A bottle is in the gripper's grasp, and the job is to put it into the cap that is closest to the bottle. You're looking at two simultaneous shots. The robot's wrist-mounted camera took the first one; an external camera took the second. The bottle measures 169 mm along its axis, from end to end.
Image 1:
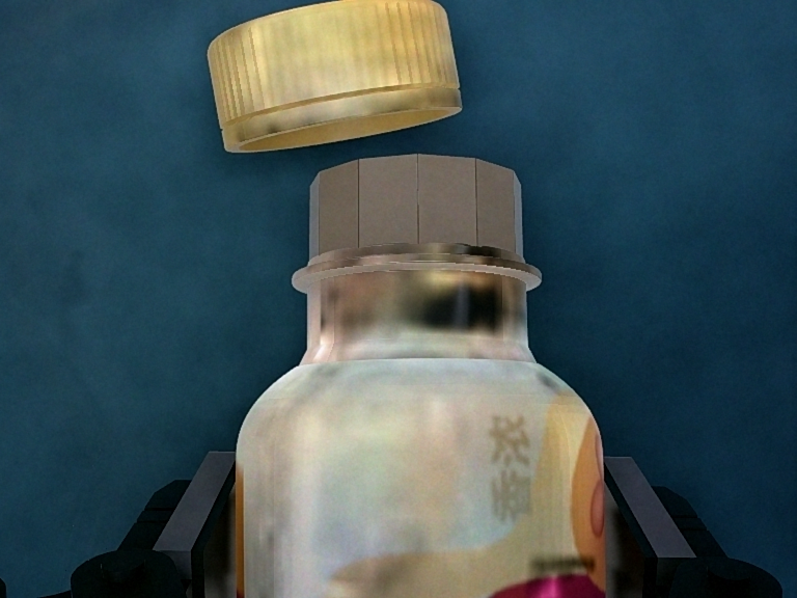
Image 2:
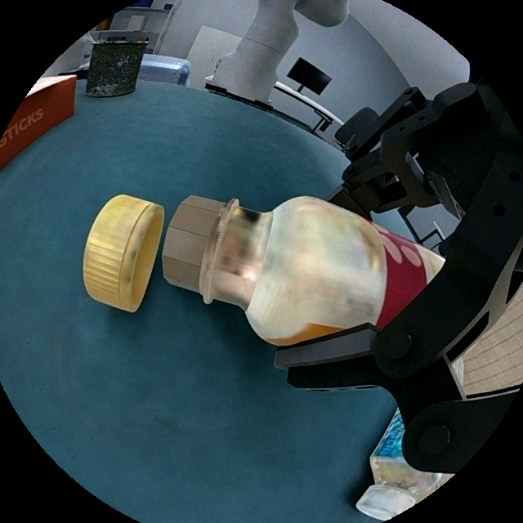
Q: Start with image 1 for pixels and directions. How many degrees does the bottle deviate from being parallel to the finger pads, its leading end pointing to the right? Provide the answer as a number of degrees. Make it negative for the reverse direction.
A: -1
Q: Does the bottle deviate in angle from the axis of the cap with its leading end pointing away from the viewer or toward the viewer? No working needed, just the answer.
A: away
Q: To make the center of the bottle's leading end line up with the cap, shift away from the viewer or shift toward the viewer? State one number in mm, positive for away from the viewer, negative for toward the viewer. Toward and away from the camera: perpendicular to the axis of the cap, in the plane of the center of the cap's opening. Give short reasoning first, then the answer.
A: Image 1: leading end at (415, 185), cap at (344, 131)
Image 2: leading end at (183, 239), cap at (147, 259)
Let g be the gap along the axis, d the offset away from image 1's camera, and s the offset to the right in image 1
s ≈ 9.9 mm
In image 1 it looks 10.5 mm out along the axis: 1.0 g + 0.08 d = 10.5
In image 2 it looks -10.8 mm across the axis (down is positive): 0.5 d - 0.87 s = -10.8
Solving: g = 10.8 mm, d = -4.4 mm
Answer: 4.4
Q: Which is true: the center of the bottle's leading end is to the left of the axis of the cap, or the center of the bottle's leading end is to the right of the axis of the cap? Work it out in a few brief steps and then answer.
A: Leading end at (415, 185), cap at (344, 131)
Gap along the axis ≈ 11.0 mm
Pushed straight in, it lands at (403, 118)
Its miss has a component of 60.6 px to the right
Scale that way ≈ 6.11 px/mm
Offset = 60.6 / 6.11 = 9.9 mm
Answer: right
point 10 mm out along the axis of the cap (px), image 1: (355, 190)
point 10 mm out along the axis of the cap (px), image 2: (172, 266)
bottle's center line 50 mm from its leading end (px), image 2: (310, 274)
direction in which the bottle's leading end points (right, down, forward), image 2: [-0.96, -0.26, -0.08]
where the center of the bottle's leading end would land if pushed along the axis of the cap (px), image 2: (156, 231)
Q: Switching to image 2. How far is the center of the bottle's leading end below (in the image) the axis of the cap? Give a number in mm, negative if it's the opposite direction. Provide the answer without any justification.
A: -10.7
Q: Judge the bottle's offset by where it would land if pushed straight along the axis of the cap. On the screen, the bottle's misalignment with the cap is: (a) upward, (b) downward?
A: (a) upward
